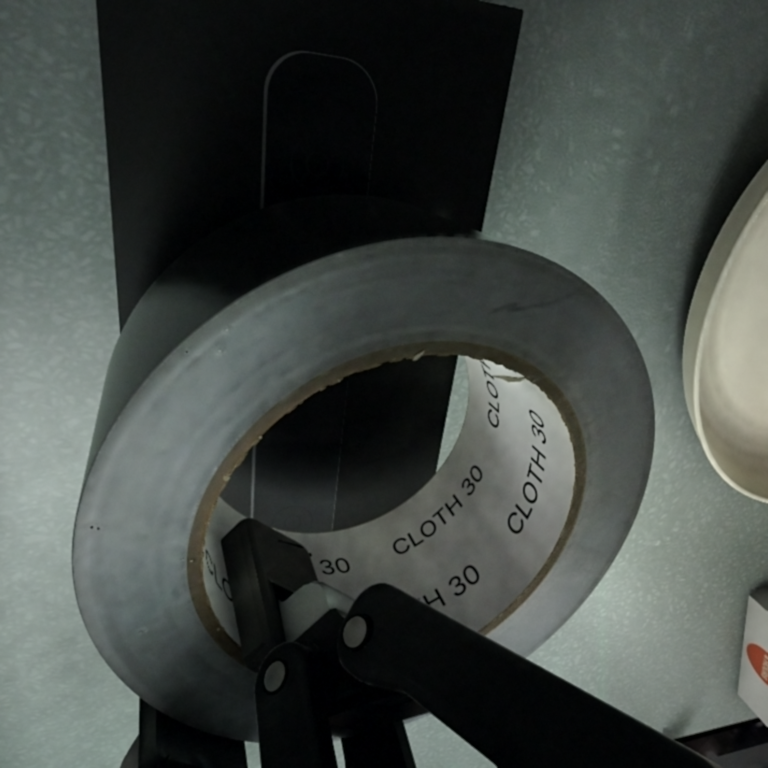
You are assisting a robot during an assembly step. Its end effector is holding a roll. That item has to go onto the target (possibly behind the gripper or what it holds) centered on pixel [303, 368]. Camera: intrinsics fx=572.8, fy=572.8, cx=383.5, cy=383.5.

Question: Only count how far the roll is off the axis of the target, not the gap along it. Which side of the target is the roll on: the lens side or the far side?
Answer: the far side
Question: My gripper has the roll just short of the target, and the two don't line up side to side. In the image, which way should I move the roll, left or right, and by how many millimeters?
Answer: Left, 5.0 mm
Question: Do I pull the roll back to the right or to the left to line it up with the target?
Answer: left
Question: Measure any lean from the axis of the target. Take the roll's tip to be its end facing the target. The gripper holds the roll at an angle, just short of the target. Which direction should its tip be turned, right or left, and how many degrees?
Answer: Right, 4 degrees
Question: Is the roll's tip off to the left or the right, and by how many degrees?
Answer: The left, 4°
